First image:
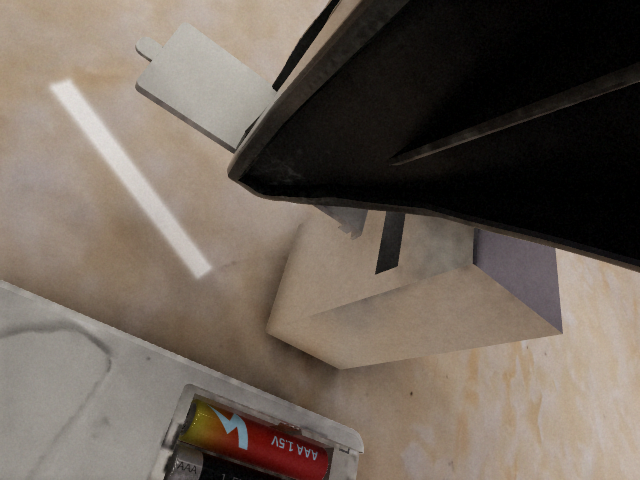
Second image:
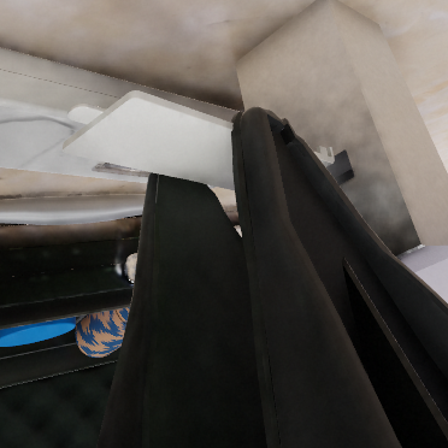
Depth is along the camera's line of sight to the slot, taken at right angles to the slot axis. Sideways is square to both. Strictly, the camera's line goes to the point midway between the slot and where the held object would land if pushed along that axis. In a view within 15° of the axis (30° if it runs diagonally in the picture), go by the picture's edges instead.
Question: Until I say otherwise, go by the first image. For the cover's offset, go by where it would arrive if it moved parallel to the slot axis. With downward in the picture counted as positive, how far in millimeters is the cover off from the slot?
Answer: -1.8 mm
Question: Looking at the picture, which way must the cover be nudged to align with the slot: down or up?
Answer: Down
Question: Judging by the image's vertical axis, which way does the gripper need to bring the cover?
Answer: Down
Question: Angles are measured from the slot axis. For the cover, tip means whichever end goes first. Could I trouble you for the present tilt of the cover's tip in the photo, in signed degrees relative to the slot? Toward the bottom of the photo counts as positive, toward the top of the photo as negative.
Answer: -2°
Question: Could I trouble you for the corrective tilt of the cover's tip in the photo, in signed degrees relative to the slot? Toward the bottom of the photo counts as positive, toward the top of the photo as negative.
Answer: +2°
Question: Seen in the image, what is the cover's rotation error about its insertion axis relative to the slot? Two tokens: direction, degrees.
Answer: clockwise 2
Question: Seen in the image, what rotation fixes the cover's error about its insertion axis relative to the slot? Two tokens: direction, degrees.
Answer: anticlockwise 2
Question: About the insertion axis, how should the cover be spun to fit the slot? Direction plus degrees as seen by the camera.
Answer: CCW 2°
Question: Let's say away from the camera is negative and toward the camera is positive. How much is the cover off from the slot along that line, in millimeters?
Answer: -2.6 mm
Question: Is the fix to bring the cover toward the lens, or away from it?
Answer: Toward the lens, 2.6 mm.
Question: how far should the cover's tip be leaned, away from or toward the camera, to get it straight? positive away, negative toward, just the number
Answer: +5°
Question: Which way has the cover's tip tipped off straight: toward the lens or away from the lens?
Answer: Toward the lens, by 5°.
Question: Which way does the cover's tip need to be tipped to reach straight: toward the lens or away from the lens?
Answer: Away from the lens, by 5°.
